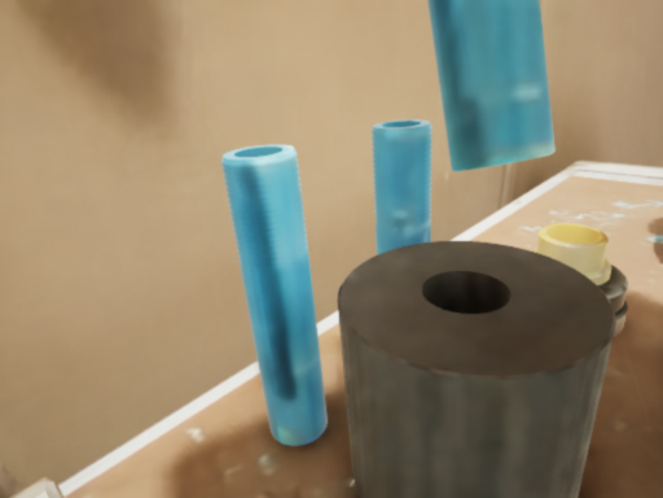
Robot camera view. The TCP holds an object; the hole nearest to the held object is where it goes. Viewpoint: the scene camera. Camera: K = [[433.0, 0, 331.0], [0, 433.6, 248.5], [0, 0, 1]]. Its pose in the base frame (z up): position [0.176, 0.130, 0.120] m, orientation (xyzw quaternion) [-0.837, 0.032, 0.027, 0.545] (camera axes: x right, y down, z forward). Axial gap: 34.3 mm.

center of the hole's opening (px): [465, 290]
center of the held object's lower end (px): [501, 162]
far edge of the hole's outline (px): [467, 271]
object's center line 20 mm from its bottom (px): [489, 69]
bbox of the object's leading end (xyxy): [451, 153, 555, 171]
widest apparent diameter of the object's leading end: 105 px
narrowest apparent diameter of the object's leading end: 4 px
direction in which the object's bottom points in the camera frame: [0.19, 0.97, 0.16]
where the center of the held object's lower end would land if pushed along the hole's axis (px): [490, 296]
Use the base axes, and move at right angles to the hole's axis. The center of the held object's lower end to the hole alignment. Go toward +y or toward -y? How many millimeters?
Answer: 4 mm +y
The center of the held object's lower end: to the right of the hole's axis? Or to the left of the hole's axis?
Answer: right
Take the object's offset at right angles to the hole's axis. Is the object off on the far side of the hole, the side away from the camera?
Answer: No
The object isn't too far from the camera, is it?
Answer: No, it isn't.
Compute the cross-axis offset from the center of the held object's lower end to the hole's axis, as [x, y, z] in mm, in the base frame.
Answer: [-5.4, 3.8, 0.0]
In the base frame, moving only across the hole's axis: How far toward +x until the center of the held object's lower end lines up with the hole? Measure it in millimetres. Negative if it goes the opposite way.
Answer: -5
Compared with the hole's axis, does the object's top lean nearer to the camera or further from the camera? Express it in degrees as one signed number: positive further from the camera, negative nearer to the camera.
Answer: +11
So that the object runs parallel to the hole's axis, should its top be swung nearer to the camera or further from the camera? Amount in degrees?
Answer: 11 deg nearer
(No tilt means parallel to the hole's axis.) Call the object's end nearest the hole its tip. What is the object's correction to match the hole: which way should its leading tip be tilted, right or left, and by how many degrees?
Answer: Left, 11 degrees
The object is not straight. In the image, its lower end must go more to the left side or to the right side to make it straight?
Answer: left
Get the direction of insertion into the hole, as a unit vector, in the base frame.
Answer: [0.00, 0.00, -1.00]
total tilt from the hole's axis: 16 deg
